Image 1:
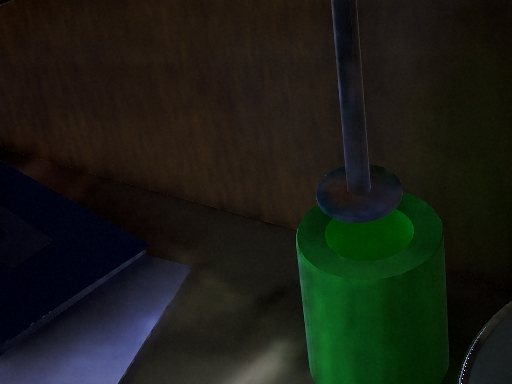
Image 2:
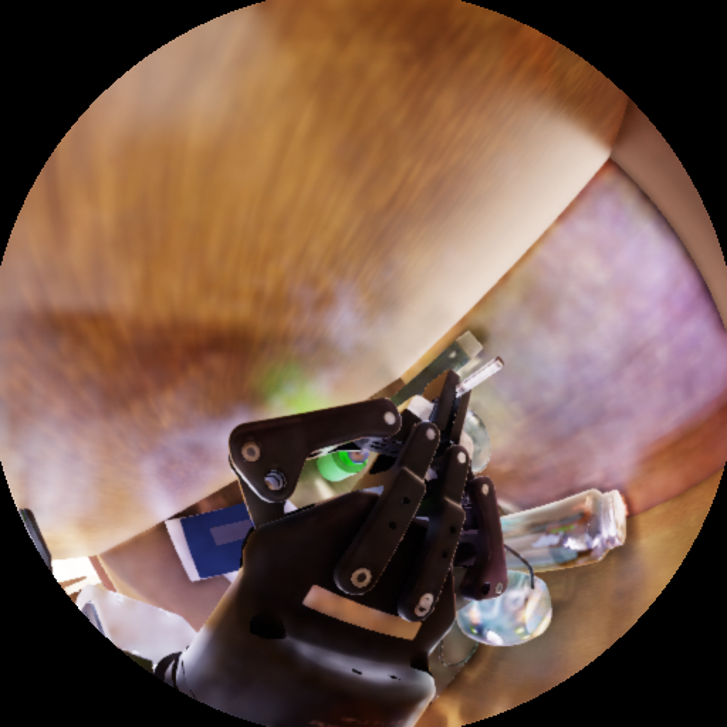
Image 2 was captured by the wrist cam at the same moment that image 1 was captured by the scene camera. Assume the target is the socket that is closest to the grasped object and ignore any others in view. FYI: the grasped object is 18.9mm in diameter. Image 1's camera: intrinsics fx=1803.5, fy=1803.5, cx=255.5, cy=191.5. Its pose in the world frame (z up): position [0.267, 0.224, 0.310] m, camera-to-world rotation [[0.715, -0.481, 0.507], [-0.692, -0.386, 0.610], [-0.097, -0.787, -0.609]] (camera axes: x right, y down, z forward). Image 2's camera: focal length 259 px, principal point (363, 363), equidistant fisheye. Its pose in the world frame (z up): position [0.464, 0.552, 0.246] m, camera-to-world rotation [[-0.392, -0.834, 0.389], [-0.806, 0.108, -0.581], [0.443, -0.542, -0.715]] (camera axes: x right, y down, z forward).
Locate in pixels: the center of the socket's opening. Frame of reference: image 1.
(369, 232)
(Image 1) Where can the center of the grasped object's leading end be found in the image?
(359, 196)
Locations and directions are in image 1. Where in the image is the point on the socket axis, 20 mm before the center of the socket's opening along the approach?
(363, 161)
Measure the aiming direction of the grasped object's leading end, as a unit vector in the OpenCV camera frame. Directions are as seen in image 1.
[0.10, 0.77, 0.63]
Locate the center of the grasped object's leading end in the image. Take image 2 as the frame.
(357, 452)
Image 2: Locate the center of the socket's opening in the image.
(350, 453)
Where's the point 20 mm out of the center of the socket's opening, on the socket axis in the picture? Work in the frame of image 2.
(360, 447)
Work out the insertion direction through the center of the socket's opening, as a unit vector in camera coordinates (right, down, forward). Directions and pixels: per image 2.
[-0.44, 0.54, 0.71]
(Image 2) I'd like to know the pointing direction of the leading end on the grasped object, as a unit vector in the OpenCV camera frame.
[-0.47, 0.53, 0.71]
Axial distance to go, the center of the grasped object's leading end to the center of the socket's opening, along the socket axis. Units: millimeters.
11.6 mm
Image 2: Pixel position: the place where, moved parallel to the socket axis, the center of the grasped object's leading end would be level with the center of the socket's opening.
(351, 456)
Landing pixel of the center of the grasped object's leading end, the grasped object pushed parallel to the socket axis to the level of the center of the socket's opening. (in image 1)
(362, 236)
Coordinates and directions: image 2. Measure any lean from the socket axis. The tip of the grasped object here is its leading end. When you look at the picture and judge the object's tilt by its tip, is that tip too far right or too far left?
The tip is too far left.
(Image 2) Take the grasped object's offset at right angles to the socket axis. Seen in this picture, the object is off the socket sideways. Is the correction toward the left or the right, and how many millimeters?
Toward the left, 0.9 mm
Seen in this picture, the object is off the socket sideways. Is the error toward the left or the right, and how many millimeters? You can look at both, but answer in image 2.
Toward the right, 0.9 mm
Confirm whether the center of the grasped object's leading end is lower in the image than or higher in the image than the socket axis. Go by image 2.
lower
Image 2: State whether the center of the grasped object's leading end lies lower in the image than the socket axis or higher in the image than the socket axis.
lower
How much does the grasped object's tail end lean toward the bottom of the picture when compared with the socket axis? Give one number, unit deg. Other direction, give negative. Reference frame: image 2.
0.5
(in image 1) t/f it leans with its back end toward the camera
true
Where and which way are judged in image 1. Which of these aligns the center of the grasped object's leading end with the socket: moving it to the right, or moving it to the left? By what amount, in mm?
right, 1.5 mm
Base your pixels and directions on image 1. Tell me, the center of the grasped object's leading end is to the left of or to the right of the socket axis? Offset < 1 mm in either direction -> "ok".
left
